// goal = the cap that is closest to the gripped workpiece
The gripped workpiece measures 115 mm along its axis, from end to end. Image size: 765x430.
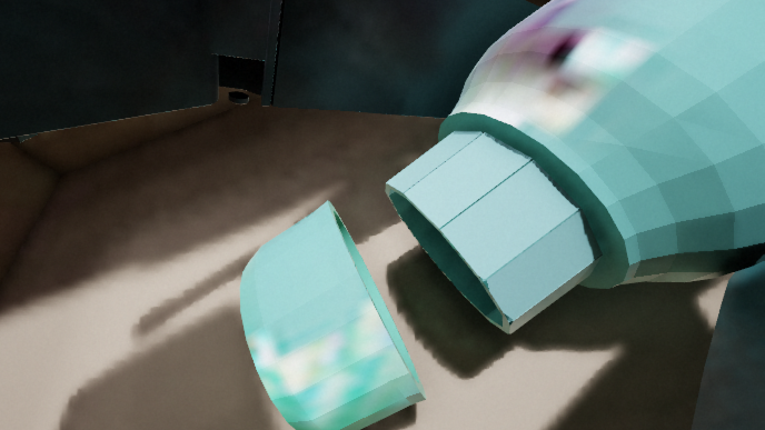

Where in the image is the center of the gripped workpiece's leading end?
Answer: [438, 252]
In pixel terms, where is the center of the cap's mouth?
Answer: [373, 287]
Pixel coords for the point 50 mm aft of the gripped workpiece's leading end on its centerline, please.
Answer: [644, 98]
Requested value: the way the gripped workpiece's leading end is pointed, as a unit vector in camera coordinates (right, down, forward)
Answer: [-0.80, 0.60, 0.01]
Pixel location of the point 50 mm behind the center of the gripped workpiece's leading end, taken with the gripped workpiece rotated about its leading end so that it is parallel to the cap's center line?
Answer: [668, 135]
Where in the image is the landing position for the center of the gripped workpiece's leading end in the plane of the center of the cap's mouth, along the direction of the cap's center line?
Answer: [371, 286]
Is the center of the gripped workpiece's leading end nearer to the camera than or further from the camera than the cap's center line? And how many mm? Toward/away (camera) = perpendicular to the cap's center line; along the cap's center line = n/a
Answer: Unclear from this view: somewhere between 10.0 mm nearer and 9.0 mm further. A closer look or another angle would help.
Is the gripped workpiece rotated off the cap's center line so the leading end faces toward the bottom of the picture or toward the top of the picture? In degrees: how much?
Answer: Down, 9 degrees
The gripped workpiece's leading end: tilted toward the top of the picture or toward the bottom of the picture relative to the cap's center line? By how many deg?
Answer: Down, 9 degrees
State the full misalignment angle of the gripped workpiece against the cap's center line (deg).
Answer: 10 degrees
